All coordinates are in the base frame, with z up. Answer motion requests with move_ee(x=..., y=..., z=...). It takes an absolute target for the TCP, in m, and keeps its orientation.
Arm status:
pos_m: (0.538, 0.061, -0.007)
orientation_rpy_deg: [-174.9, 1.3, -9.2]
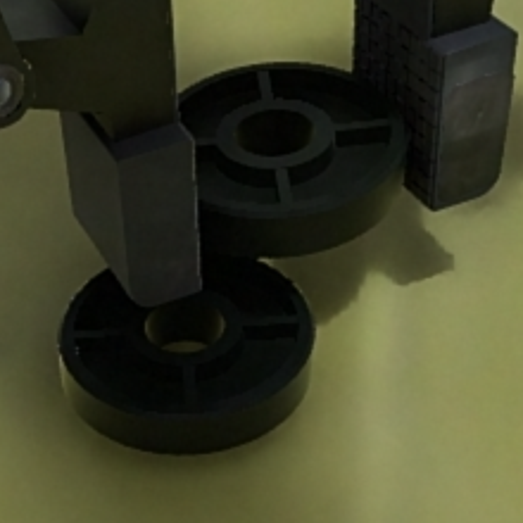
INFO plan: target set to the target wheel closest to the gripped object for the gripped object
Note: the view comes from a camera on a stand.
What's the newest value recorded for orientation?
[-174.9, 1.3, -9.2]

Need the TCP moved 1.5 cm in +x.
move_ee(x=0.553, y=0.061, z=-0.007)
